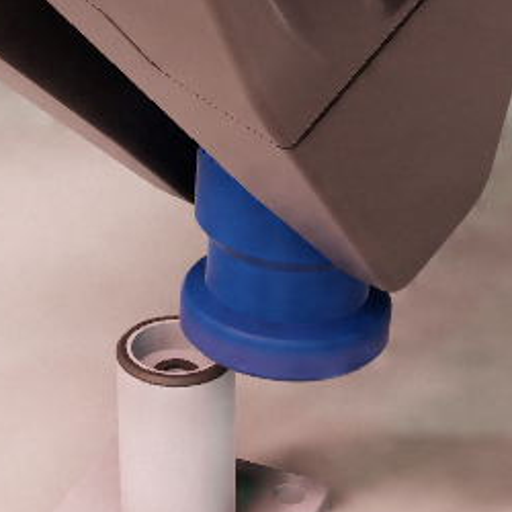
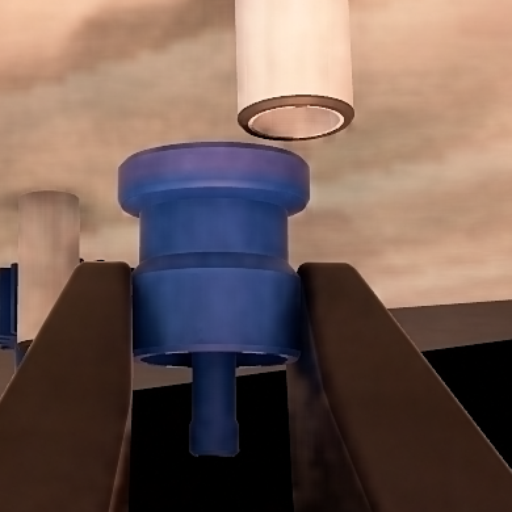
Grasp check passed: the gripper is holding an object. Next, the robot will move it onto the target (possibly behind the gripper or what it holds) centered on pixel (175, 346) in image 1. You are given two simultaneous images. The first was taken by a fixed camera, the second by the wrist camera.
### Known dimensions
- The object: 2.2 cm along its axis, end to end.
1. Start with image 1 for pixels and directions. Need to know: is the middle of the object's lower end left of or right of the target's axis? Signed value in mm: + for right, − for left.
7.4
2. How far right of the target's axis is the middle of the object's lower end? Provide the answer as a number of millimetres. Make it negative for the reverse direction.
7.4
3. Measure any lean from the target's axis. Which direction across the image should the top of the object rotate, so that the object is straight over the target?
Left
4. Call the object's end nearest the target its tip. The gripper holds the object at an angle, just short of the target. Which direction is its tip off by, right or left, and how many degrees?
Left, 3.6 degrees
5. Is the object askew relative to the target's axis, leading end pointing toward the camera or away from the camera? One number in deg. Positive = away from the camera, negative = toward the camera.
-3.1
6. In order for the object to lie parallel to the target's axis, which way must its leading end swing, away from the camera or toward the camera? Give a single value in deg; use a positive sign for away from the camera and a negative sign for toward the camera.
3.1
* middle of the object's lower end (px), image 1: (282, 329)
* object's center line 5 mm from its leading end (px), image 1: (287, 267)
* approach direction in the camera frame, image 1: [0.08, 0.88, 0.47]
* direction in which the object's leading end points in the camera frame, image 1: [0.01, 0.90, 0.43]
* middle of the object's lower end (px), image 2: (213, 164)
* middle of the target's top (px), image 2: (296, 123)
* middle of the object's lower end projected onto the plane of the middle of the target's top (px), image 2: (212, 145)
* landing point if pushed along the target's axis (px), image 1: (282, 348)
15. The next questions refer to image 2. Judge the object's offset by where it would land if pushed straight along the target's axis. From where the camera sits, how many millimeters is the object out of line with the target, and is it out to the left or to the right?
6.2 mm, to the left
